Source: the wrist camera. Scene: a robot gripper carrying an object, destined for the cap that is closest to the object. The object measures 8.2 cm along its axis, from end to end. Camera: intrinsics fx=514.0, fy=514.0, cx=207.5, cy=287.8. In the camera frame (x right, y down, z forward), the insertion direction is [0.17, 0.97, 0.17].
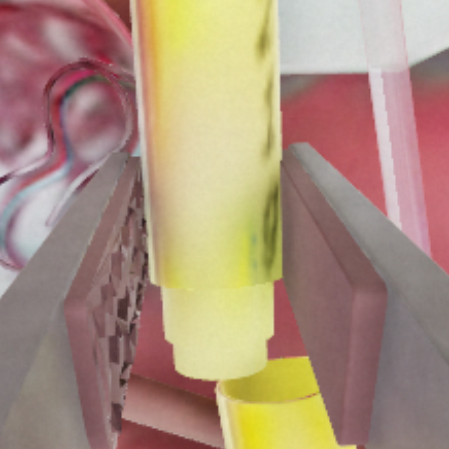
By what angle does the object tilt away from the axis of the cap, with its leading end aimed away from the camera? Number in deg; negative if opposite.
0.8
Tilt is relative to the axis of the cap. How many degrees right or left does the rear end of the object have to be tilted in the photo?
7.1° left.
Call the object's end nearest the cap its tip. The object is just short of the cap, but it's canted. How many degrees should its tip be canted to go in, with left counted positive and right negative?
-7.1°
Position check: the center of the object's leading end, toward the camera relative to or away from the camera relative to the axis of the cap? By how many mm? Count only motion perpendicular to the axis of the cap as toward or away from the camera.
0.8 mm away
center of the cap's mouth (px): (279, 379)
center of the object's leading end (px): (220, 363)
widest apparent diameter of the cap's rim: 114 px
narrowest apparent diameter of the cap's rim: 41 px
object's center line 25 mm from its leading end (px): (214, 229)
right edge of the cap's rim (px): (337, 370)
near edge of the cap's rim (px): (286, 401)
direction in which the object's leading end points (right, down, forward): [0.05, 0.98, 0.19]
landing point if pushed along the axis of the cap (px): (224, 386)
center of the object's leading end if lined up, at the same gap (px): (276, 355)
